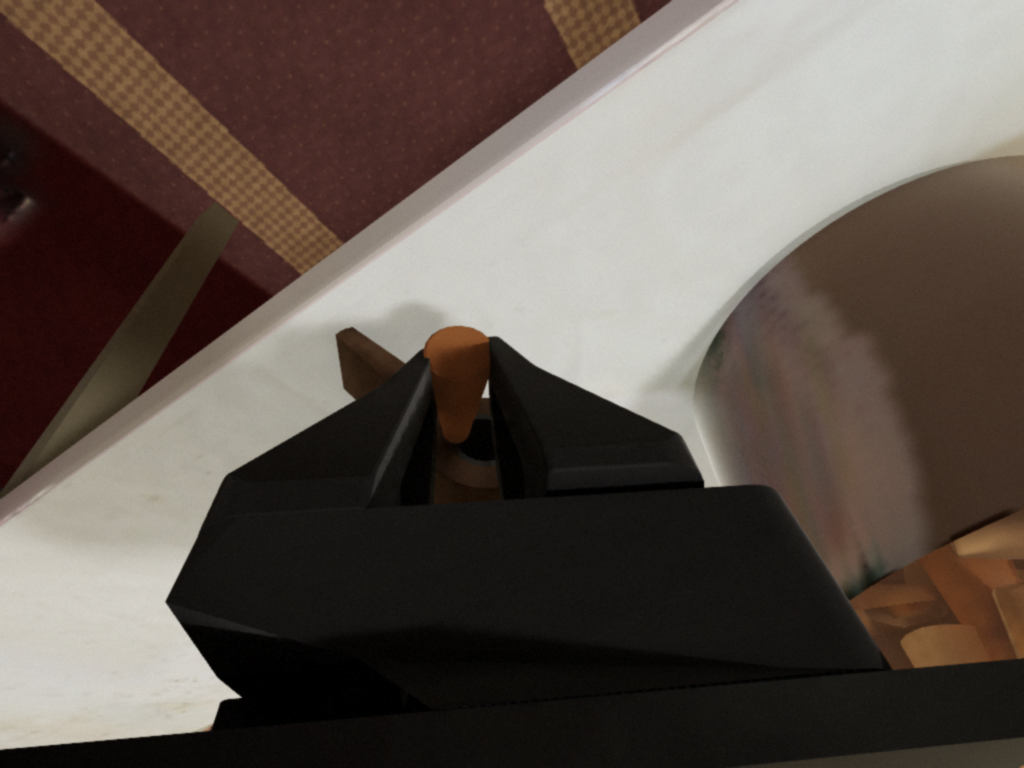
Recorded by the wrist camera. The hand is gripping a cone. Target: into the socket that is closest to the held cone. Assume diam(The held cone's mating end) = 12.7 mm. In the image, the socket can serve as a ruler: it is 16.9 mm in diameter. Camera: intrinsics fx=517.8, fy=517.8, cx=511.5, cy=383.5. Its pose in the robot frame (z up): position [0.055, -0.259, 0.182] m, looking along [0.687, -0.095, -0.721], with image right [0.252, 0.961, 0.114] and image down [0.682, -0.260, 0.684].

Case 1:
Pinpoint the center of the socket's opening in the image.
[484, 439]

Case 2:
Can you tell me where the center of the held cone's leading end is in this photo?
[455, 434]

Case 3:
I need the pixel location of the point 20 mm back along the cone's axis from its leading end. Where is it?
[457, 397]

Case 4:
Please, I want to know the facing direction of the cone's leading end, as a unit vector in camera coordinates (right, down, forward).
[-0.11, 0.58, 0.81]

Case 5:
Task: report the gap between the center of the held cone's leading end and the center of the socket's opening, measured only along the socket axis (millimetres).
1.3

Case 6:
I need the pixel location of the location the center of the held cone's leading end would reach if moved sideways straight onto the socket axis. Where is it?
[484, 436]

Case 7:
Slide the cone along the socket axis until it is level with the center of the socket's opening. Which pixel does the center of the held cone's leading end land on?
[455, 437]

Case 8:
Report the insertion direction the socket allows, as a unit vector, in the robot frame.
[0.93, -0.36, 0.00]

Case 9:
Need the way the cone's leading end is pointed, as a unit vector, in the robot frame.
[0.92, -0.33, -0.20]

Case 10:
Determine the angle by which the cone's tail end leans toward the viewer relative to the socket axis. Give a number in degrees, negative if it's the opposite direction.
11

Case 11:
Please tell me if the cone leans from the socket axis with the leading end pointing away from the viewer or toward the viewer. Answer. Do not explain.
away
